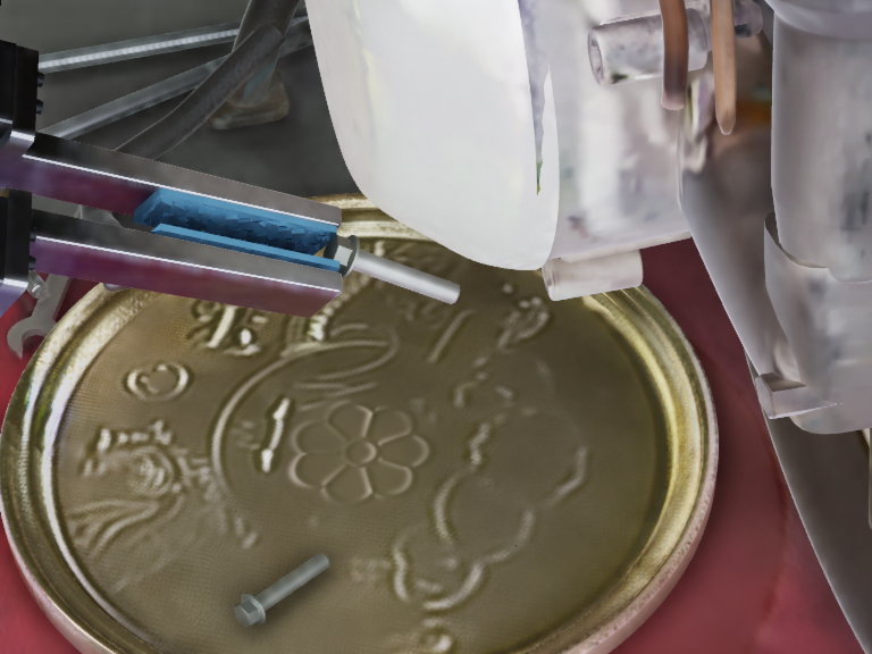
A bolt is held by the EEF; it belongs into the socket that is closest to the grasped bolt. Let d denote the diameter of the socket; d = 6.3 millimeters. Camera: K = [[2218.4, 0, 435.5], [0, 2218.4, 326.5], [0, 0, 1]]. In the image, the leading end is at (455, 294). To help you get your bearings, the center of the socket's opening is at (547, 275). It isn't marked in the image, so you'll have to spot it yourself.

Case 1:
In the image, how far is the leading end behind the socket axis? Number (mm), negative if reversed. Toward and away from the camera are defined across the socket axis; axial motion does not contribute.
-8.9
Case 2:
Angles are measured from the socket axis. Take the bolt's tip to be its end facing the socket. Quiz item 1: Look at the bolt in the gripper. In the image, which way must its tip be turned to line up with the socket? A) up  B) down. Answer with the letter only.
A
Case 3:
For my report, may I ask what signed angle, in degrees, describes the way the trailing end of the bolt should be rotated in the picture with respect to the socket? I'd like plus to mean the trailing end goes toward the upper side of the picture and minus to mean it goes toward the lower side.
-27°
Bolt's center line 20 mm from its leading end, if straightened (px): (385, 307)
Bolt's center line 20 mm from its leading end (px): (393, 272)
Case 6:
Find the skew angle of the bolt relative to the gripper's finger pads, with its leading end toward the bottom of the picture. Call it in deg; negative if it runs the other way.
7
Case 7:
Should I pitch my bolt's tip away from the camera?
No.
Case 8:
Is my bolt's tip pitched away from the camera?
Yes.
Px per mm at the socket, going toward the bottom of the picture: 3.5
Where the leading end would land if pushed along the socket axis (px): (554, 275)
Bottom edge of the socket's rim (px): (549, 286)
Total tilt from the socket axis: 33°
